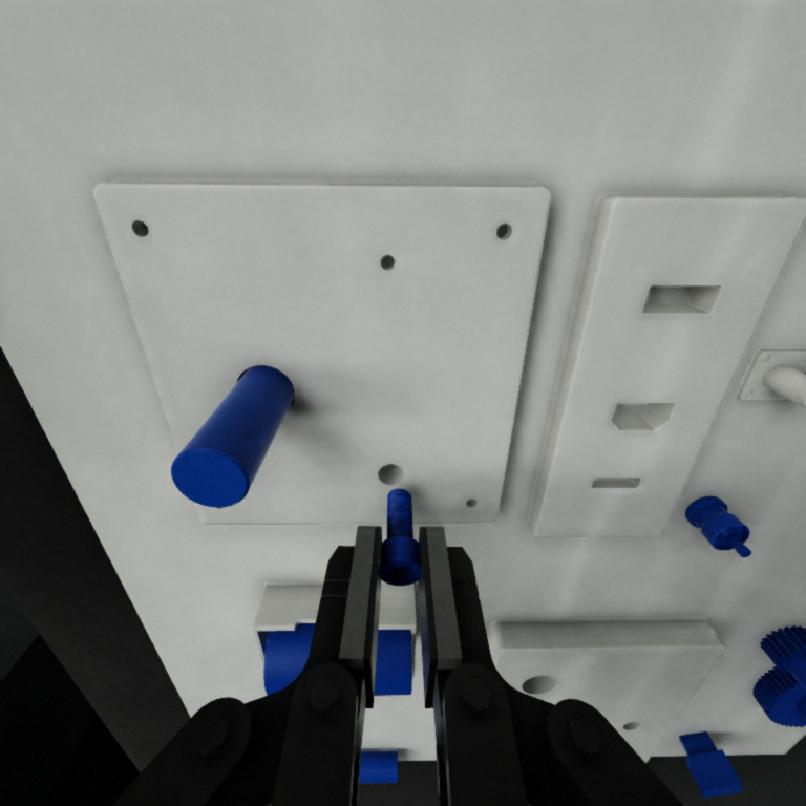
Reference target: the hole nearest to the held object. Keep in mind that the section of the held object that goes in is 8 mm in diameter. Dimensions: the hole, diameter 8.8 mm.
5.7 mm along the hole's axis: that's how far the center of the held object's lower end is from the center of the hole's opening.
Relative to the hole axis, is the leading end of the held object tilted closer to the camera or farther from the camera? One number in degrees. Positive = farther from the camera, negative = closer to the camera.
-6.0
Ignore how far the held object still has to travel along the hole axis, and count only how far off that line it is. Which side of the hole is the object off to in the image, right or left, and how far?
Right, 3 mm
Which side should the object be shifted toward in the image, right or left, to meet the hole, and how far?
Left, 3 mm
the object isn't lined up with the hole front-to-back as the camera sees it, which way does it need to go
forward, toward the camera
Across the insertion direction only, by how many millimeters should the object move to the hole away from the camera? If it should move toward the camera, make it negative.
-4 mm
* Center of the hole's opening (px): (391, 475)
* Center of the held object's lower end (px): (399, 496)
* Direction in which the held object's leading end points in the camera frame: [-0.02, -0.57, 0.82]
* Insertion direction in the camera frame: [-0.02, -0.48, 0.88]
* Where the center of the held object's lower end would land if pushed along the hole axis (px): (399, 485)
